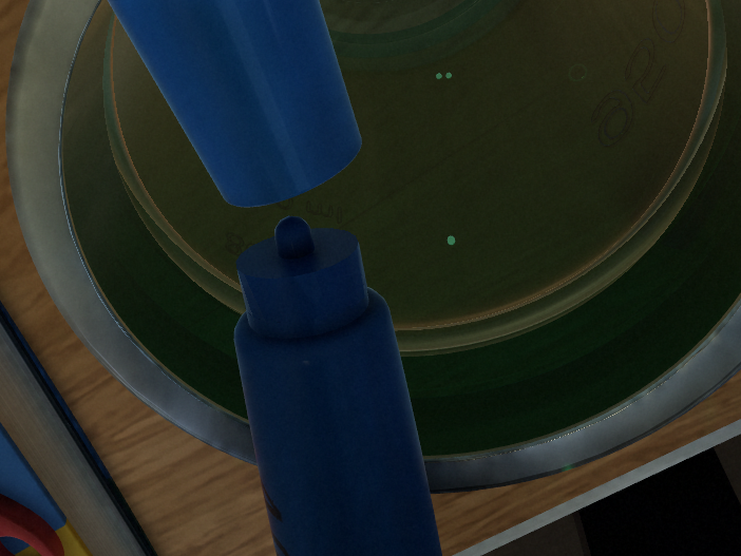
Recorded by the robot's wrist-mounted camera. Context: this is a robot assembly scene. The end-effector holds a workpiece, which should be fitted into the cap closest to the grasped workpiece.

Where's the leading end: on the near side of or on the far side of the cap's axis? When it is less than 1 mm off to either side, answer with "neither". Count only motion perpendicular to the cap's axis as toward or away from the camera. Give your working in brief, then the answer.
Leading end at x=289, y=216, cap at x=292, y=168
Gap along the axis ≈ 4.6 mm
Pushed straight in, it lands at x=271, y=176
Its miss has a component of 1.2 px to the far side
Scale that way ≈ 3.6 px/mm
Offset = 1.2 / 3.6 = 0.3 mm
So: neither
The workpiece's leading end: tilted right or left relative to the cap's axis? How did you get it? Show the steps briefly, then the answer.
Leading end at x=289, y=216
30 mm back along its center line: x=343, y=477
If it were straight, that would be at x=393, y=448
The difference has a component of 57.0 px left
At about 9.26 px/mm, that's 57.0 / 9.26 = 6.2 mm
Its back end leans asin(6.2 / 30) = 12° that way, so its leading end points right
So: right
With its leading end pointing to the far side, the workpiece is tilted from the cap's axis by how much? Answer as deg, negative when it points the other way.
4
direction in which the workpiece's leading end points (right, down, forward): [-0.21, -0.93, -0.29]
